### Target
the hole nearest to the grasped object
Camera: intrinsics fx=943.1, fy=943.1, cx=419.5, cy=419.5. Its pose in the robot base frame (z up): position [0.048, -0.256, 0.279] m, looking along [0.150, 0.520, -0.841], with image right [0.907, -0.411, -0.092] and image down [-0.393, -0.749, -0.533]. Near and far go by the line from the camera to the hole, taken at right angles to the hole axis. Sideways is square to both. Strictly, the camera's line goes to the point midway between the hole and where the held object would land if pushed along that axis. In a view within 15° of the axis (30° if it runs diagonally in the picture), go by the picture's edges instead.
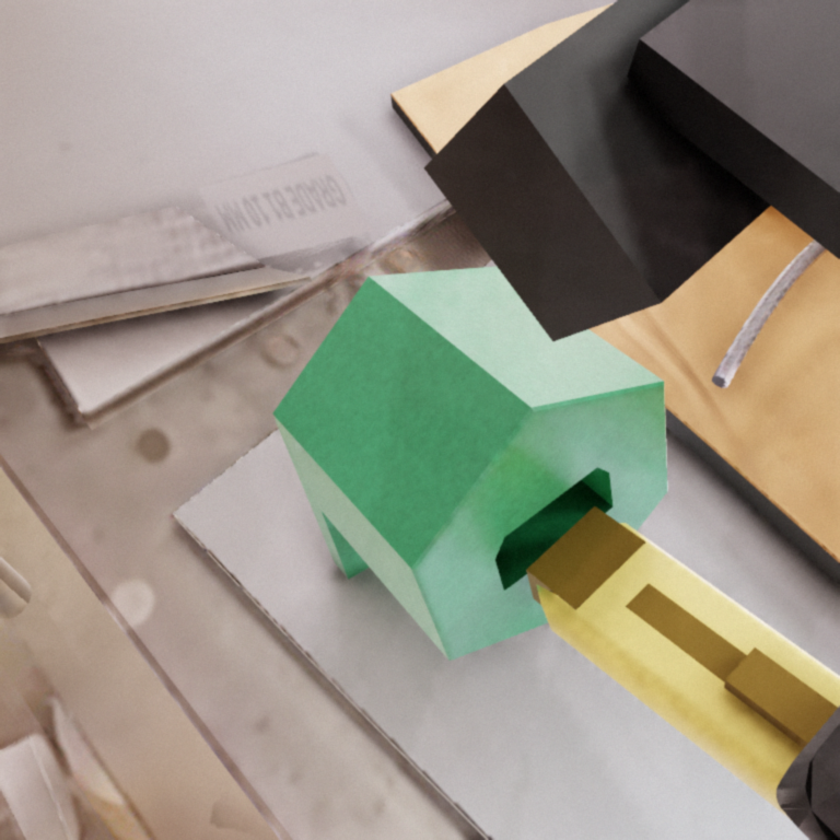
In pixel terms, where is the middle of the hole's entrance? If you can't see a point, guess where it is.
(555, 526)
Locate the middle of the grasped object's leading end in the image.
(563, 552)
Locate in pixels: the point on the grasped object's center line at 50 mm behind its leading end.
(753, 696)
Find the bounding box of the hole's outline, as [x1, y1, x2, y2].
[495, 469, 612, 590]
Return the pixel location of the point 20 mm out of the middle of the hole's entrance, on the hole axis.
(617, 582)
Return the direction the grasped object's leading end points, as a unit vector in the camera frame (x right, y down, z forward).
[-0.64, -0.47, 0.60]
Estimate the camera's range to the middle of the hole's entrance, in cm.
21.6 cm
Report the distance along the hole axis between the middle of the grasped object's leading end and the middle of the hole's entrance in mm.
4.1 mm
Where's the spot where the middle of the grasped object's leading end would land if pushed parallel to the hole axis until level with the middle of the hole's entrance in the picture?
(551, 541)
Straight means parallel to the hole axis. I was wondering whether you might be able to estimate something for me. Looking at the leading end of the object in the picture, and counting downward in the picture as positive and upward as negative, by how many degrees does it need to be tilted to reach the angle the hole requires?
-5°
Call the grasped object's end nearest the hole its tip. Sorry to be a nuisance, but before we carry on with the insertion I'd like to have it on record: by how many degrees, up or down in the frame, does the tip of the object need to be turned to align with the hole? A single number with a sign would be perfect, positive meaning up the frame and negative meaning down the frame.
+5°
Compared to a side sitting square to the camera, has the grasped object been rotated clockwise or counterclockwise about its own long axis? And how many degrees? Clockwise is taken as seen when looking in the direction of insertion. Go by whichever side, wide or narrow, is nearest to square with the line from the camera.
clockwise, 22°
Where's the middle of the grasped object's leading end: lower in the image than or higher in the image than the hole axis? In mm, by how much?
lower, 3.1 mm
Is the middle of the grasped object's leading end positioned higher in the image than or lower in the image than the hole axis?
lower
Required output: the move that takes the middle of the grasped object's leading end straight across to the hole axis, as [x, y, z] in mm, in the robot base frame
[1.4, 1.2, 4.3]
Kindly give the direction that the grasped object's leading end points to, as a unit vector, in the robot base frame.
[-0.31, 0.93, -0.19]
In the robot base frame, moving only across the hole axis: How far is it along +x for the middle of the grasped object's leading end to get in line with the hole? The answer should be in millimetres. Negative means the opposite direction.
1.4
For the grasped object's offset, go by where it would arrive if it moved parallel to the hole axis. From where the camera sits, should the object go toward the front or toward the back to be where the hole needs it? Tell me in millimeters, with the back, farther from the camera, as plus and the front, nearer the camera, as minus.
-3.6 mm
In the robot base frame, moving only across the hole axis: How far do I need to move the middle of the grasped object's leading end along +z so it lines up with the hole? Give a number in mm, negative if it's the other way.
4.3
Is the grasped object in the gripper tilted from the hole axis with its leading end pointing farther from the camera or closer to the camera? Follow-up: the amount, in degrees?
closer, 2°
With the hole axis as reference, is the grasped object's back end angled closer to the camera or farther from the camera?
farther
